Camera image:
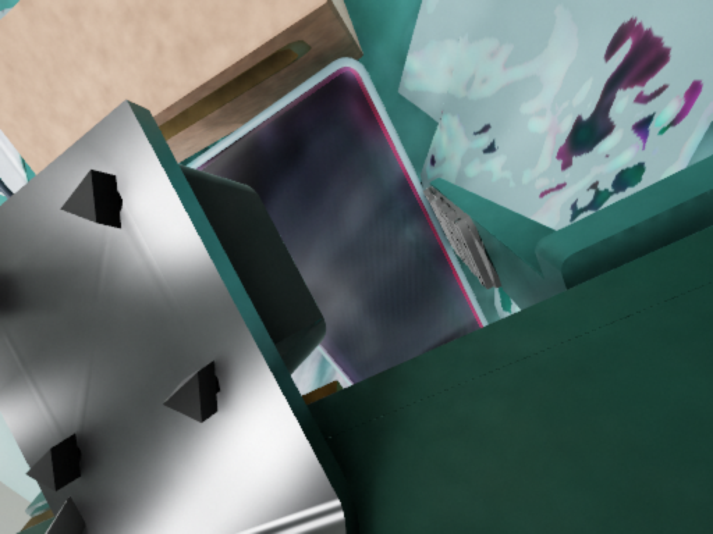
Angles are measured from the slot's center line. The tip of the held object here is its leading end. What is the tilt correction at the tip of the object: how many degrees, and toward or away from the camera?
4.1° away from the camera
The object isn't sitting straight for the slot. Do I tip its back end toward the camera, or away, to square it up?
Toward
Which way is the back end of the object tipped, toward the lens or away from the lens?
Away from the lens
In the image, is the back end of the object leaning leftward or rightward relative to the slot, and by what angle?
Rightward, 8.1°
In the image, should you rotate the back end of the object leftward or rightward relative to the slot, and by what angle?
Leftward, 8.1°
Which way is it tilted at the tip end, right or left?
left
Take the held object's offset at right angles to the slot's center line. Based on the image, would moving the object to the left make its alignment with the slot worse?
No
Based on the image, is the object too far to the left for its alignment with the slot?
No
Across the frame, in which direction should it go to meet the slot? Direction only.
left
